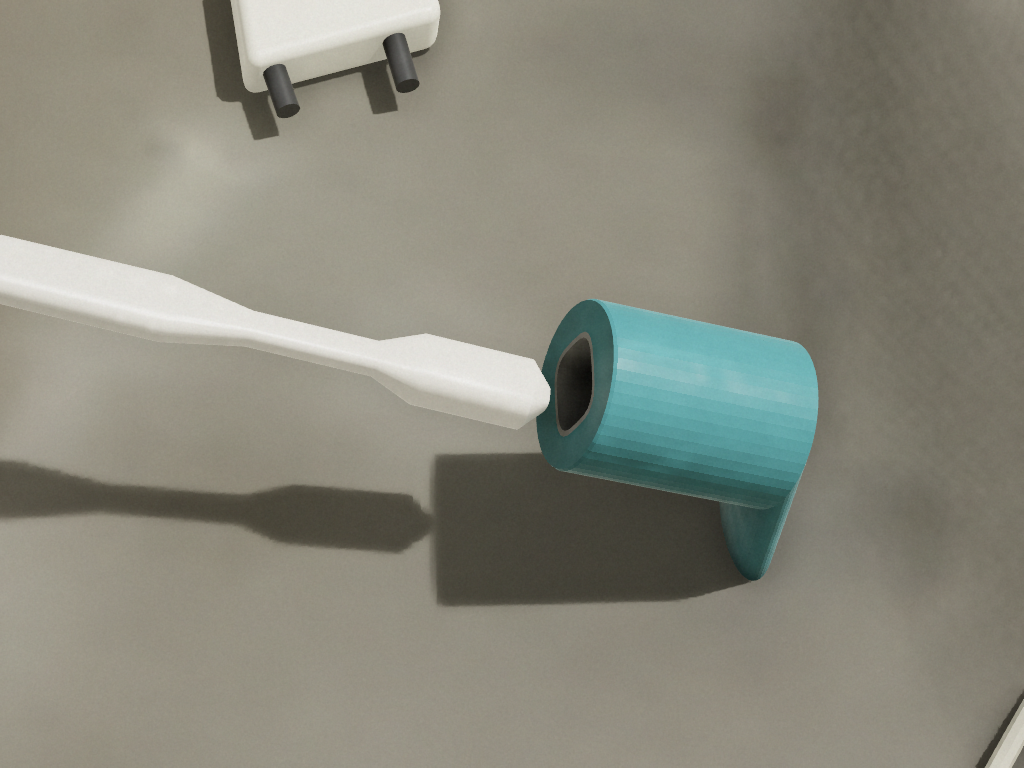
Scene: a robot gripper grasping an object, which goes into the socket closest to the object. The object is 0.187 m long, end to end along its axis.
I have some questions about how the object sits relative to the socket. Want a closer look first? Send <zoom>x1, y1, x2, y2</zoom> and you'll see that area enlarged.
<zoom>360, 280, 650, 570</zoom>
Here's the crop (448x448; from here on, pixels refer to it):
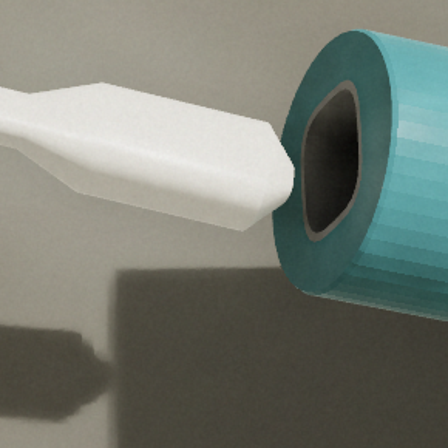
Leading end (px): (288, 184)

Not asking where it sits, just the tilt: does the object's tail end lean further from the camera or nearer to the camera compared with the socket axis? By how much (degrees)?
Further, 9°

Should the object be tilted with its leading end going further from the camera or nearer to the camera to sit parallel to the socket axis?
Further
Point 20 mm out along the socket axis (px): (172, 128)
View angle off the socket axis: 66°

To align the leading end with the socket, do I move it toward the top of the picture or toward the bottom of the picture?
Up

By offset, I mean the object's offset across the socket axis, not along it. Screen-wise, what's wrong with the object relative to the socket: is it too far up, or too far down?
It's too far down on the screen.
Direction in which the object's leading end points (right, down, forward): [0.94, 0.23, 0.24]

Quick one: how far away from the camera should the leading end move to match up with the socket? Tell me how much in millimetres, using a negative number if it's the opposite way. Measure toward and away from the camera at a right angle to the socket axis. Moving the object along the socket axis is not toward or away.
-6.1

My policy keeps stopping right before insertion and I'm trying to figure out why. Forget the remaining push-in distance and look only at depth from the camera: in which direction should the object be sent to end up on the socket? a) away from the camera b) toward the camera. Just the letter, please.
b
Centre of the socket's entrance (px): (331, 160)
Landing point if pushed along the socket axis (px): (303, 187)

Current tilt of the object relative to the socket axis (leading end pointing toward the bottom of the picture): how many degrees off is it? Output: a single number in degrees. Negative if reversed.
+2
